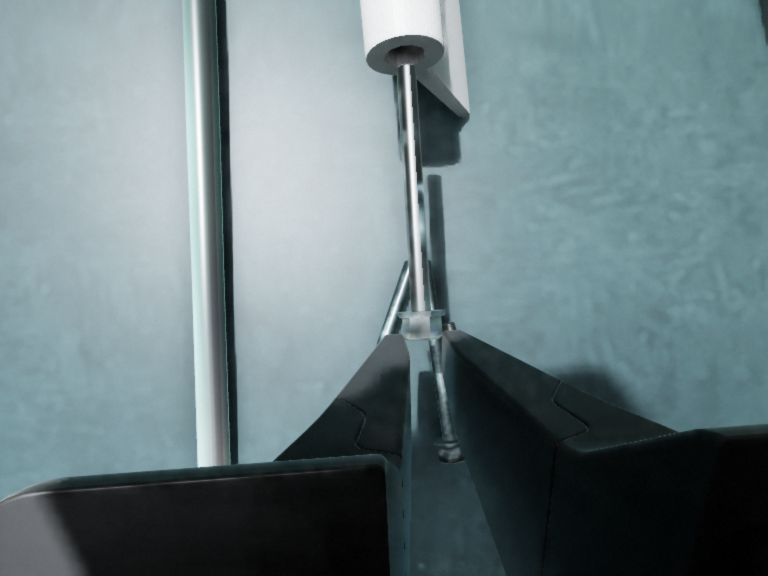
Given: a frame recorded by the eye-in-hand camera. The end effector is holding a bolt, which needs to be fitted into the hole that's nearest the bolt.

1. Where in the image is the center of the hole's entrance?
(405,56)
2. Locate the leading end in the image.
(406,67)
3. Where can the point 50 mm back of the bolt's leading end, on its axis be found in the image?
(419,291)
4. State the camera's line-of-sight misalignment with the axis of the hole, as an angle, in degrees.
63 deg
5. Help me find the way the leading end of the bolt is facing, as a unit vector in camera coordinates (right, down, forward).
[-0.06, -1.00, 0.03]
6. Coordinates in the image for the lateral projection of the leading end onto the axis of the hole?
(406,73)
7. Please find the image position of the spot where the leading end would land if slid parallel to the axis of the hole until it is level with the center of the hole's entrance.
(404,49)
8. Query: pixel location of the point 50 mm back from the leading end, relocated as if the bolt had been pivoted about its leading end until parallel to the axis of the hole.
(427,290)
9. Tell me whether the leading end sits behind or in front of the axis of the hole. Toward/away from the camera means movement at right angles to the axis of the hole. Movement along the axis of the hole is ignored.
In front
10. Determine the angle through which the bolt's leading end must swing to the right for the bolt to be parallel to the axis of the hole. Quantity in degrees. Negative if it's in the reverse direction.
-2
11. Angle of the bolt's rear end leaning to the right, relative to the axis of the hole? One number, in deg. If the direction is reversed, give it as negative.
-2
